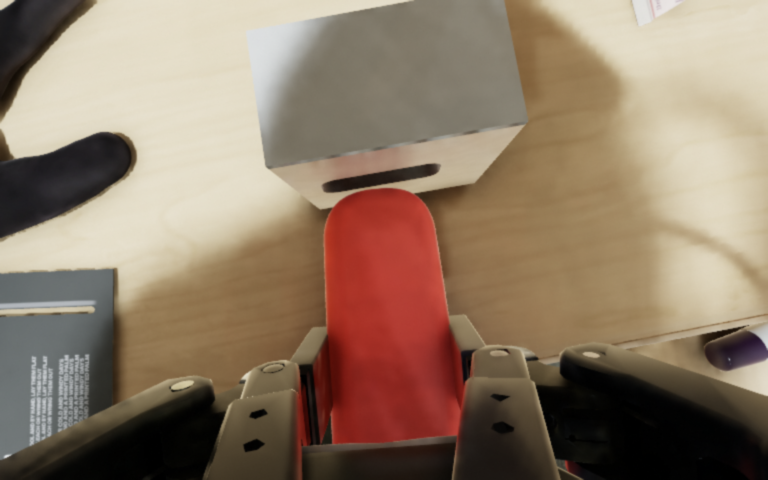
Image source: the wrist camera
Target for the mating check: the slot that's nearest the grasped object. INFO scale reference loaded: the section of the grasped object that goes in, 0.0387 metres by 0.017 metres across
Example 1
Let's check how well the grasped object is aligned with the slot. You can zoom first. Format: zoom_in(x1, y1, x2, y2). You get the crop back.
zoom_in(200, 50, 600, 450)
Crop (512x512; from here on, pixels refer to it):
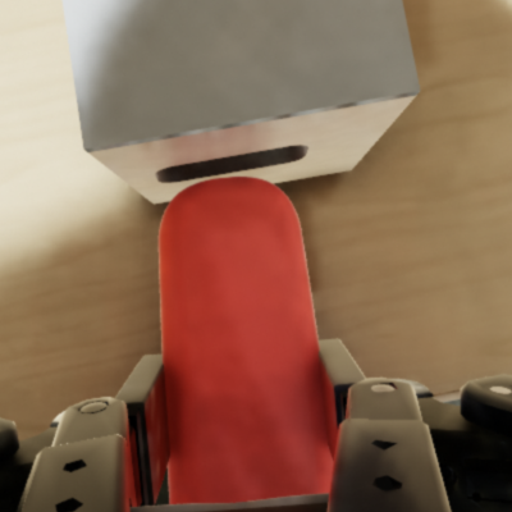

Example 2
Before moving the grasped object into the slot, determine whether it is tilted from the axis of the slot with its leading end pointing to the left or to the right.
right

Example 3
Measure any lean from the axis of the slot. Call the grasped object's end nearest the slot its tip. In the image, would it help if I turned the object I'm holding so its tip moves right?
No

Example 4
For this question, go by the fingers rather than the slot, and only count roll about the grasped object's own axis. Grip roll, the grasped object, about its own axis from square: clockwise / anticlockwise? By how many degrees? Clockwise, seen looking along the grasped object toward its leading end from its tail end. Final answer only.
1 degree anticlockwise
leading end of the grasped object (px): (224, 181)
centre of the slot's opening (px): (230, 165)
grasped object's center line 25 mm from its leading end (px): (233, 276)
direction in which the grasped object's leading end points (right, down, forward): [-0.10, -0.99, 0.08]
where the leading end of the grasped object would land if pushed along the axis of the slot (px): (222, 168)
